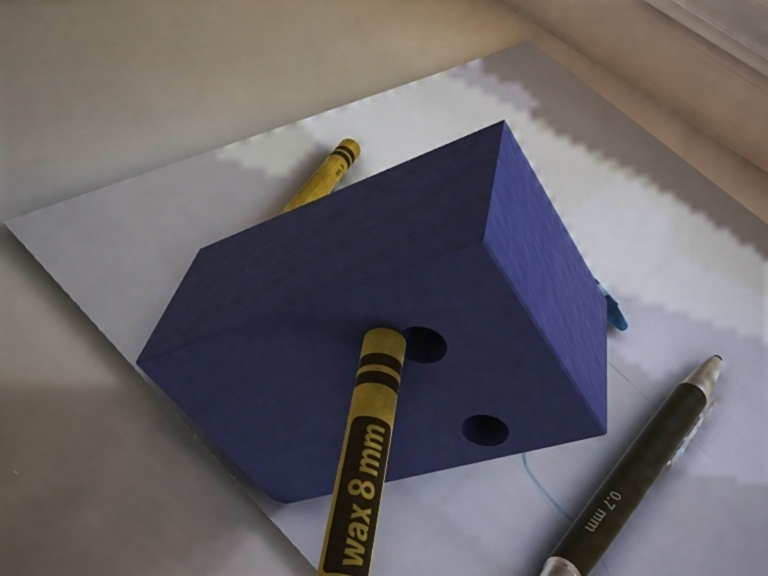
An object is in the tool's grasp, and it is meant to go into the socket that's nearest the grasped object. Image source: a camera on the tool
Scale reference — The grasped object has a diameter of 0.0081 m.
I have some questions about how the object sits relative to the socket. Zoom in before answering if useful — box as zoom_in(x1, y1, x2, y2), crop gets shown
zoom_in(270, 260, 470, 460)
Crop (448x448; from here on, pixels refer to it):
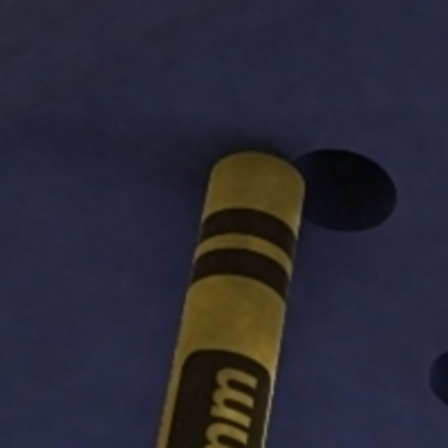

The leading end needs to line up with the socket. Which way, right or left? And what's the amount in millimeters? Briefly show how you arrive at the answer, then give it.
Leading end at (258, 178), socket at (339, 191)
Gap along the axis ≈ 0.7 mm
Pushed straight in, it lands at (260, 172)
Its miss has a component of 81.4 px left
Scale that way ≈ 11.71 px/mm
Offset = 81.4 / 11.71 = 7.0 mm
Final answer: Right, 7.0 mm

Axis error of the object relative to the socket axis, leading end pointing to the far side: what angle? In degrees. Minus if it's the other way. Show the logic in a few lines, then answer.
Leading end at (258, 178)
20 mm back along its center line: (222, 380)
If it were straight, that would be at (209, 357)
The difference has a component of 20.8 px to the far side
At about 8.03 px/mm, that's 20.8 / 8.03 = 2.6 mm
Its rear end leans asin(2.6 / 20) = 7° that way, so its leading end points to the near side
Final answer: -7

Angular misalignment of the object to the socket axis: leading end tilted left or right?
Left
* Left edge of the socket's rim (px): (283, 177)
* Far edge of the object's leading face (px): (252, 205)
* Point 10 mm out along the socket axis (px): (319, 277)
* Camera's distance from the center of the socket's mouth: 16.3 cm
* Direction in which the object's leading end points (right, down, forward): [0.14, -0.75, 0.64]
